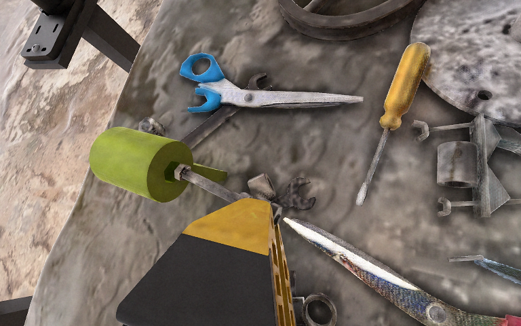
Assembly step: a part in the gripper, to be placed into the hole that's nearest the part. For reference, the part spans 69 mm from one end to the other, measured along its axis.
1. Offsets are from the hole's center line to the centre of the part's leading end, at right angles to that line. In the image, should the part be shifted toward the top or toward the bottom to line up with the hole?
Toward the bottom
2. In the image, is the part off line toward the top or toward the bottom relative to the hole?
Toward the top
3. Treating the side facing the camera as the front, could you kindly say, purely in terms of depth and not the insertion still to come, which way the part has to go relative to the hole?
Toward the back
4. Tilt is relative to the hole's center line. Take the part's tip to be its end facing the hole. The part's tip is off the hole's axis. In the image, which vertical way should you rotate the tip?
Down
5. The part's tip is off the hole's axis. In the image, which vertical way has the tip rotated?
Up
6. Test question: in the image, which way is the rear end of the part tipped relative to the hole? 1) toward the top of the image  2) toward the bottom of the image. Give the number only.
2
